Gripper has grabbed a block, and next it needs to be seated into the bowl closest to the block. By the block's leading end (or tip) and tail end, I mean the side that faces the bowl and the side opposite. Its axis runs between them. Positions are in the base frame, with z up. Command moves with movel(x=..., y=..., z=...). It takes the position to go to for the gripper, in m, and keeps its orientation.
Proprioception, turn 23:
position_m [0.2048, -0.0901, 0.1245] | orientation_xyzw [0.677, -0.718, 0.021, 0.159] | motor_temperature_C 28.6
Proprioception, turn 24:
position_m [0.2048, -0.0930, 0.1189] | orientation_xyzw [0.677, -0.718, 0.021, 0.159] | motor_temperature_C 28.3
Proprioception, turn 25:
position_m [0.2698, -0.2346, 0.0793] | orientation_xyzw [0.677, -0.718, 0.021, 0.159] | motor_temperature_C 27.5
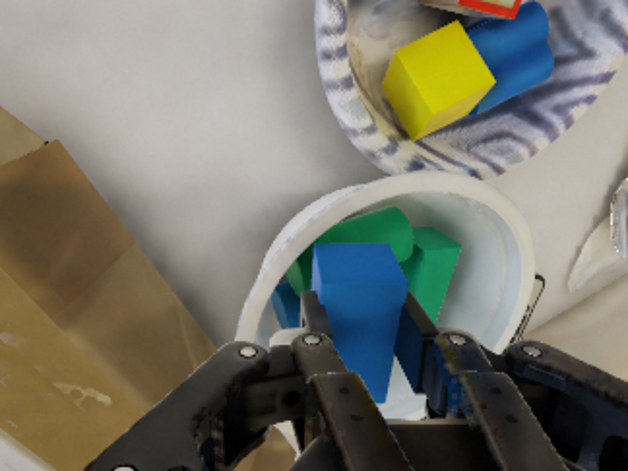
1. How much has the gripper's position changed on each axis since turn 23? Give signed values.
[0.0650, -0.1445, -0.0452]
